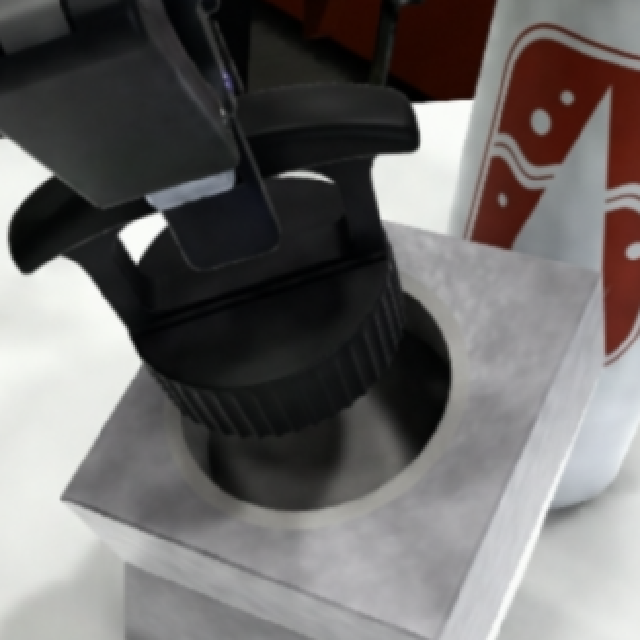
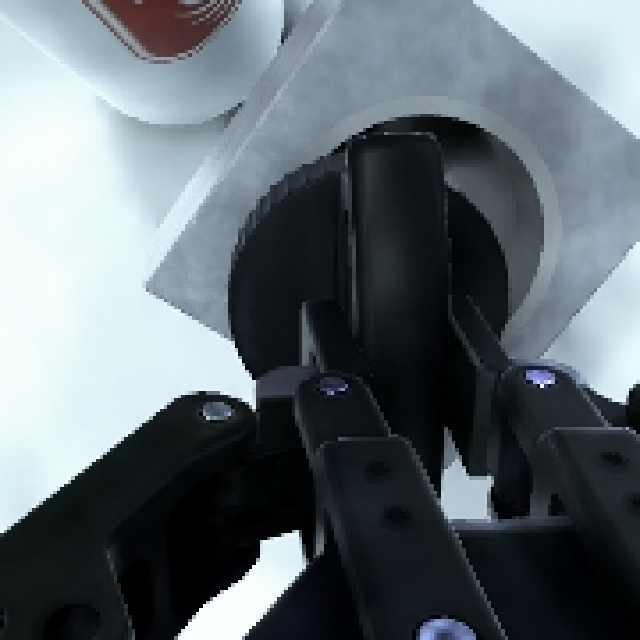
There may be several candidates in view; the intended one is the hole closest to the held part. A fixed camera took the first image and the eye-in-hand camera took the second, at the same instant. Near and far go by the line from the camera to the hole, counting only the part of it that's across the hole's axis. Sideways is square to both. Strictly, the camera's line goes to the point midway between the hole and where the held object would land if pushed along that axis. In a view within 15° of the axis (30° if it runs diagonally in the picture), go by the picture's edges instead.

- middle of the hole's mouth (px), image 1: (312, 385)
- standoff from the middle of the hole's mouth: 3.9 mm
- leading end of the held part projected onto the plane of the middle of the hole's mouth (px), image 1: (283, 339)
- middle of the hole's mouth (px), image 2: (416, 249)
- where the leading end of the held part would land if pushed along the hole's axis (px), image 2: (354, 271)
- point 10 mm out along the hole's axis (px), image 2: (426, 260)
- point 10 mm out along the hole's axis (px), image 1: (302, 364)
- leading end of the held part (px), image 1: (279, 331)

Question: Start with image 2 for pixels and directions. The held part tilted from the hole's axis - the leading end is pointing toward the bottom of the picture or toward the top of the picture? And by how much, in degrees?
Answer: 0°
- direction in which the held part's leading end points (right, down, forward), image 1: [0.23, 0.52, 0.82]
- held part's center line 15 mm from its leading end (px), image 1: (262, 294)

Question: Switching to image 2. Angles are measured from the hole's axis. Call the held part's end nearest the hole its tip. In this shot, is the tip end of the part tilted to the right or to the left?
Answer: It's tilted to the right.

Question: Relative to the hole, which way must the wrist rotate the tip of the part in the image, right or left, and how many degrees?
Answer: Left, 4 degrees
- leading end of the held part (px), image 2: (357, 275)
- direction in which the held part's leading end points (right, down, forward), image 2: [-0.05, -0.35, 0.94]

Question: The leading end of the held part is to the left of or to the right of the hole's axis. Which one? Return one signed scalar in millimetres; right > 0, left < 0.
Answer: -16.7

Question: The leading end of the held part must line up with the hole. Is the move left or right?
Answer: right

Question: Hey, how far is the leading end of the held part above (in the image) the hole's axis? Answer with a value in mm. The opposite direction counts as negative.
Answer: -5.6
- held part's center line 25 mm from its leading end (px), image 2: (371, 311)

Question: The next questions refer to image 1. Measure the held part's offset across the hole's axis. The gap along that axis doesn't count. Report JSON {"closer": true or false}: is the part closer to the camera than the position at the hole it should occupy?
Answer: {"closer": false}

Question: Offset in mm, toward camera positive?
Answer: -17.5 mm
